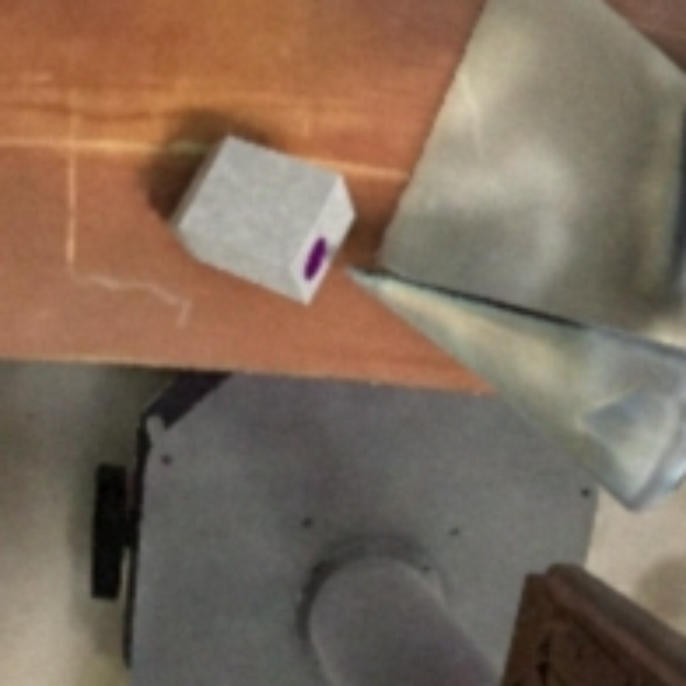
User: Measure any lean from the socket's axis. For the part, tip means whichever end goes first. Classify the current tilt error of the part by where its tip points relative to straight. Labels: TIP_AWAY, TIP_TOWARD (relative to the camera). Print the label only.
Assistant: TIP_TOWARD

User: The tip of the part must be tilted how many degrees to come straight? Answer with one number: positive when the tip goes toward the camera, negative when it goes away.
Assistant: -5°

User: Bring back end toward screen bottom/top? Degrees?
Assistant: Toward screen top, 2°

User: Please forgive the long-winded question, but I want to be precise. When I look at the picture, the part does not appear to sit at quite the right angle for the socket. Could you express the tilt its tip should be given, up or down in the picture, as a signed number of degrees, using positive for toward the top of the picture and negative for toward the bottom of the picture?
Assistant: -2°
